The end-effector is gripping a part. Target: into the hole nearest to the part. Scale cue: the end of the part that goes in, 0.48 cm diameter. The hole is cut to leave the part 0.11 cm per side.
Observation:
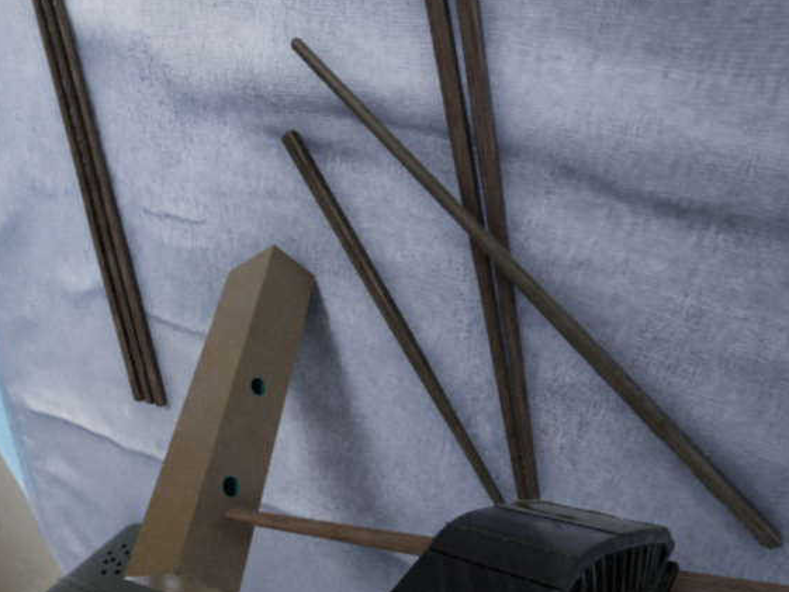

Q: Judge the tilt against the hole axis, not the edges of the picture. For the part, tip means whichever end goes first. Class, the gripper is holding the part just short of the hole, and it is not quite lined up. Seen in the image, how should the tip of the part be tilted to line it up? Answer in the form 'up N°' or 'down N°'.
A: down 13°
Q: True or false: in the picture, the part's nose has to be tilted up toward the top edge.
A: False
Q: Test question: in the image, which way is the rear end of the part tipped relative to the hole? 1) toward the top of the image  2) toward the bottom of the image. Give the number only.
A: 2
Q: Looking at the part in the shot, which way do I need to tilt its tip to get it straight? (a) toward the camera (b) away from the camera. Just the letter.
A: b
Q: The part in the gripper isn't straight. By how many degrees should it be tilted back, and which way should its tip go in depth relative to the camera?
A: 5°, tip away from the camera
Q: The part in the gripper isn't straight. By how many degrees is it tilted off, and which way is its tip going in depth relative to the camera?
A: 5°, tip toward the camera
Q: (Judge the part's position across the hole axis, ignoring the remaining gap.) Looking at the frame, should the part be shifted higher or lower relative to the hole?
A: Higher
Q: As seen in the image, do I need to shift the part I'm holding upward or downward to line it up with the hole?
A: upward
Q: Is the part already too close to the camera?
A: Yes
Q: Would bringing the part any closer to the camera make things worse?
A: Yes
